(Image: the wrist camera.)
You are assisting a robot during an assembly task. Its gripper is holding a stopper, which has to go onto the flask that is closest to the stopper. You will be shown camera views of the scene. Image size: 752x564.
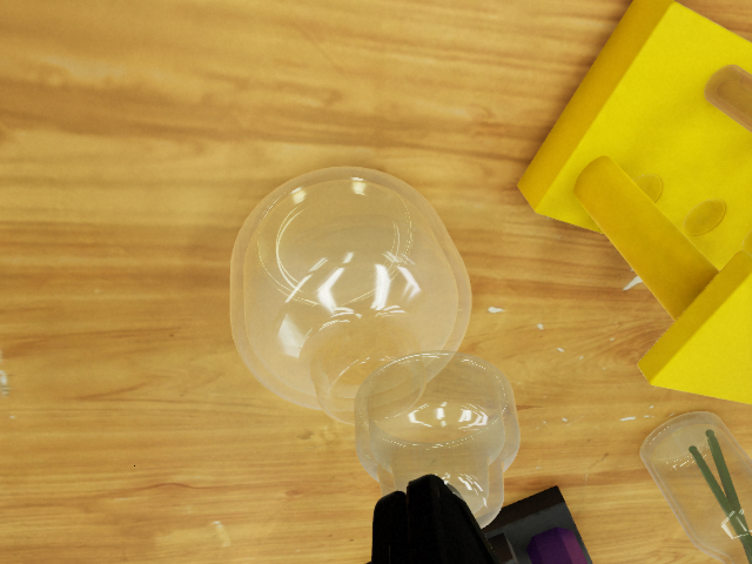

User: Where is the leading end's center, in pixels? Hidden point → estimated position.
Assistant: [433, 401]
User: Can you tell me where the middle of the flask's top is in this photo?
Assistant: [374, 393]
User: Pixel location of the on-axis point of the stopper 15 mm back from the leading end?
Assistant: [438, 454]
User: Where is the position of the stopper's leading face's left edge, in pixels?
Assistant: [356, 412]
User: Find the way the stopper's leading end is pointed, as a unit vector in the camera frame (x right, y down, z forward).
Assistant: [-0.01, -0.66, 0.75]
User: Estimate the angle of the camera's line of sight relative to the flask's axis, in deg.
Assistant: 50.5
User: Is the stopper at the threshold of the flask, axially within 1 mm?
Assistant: no
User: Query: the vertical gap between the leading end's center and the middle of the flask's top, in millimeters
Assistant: 15.4
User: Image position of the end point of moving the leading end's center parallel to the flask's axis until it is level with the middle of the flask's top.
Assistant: [417, 356]
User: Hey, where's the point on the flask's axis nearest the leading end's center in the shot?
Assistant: [385, 439]
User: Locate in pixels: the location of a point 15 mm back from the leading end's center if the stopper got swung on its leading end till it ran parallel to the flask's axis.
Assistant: [450, 452]
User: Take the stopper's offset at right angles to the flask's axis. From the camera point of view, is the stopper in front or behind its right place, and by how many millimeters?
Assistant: In front, 9.2 mm
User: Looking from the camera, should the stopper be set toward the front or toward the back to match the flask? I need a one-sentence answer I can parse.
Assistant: It should be set toward the back.
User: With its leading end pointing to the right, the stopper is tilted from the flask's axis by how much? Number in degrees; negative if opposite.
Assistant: 10.6
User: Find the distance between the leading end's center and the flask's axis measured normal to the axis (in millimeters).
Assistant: 16.8
